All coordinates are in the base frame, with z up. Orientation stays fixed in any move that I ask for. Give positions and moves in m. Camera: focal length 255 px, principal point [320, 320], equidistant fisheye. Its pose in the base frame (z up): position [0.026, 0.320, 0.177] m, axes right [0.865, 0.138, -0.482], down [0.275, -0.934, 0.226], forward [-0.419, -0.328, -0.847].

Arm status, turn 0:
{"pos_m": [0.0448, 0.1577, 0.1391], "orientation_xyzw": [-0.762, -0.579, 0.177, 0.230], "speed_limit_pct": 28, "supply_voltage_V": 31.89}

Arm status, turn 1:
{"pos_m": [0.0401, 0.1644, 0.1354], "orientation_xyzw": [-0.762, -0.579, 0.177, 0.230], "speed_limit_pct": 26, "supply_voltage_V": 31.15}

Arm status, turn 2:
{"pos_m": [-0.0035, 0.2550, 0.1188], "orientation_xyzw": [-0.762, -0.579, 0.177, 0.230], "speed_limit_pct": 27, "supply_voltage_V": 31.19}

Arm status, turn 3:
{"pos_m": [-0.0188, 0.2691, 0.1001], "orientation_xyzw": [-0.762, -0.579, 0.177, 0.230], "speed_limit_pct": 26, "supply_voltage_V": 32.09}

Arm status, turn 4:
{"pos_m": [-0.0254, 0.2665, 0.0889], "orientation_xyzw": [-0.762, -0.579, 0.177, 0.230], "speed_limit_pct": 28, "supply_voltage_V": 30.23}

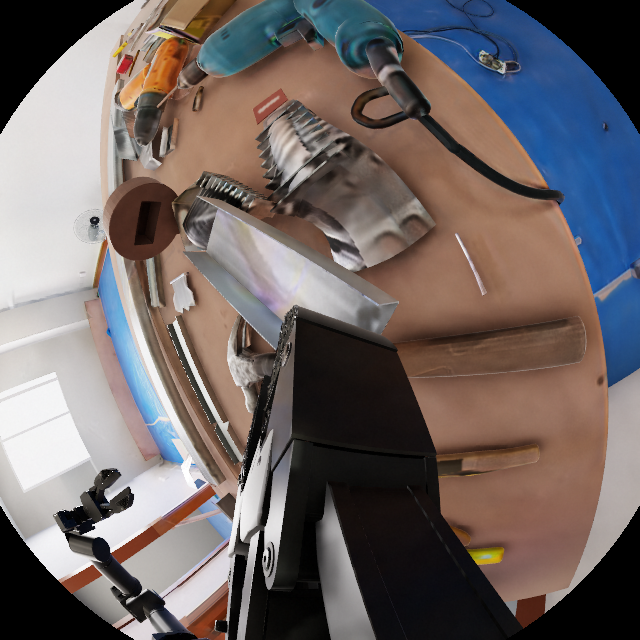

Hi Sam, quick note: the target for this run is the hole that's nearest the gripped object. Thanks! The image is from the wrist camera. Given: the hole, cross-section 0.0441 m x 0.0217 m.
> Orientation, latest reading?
[-0.762, -0.579, 0.177, 0.230]
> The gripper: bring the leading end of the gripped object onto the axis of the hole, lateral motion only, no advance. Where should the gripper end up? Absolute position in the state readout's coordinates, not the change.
[-0.0338, 0.2424, 0.0992]
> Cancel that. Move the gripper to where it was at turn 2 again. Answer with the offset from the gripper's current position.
[0.0219, -0.0115, 0.0299]
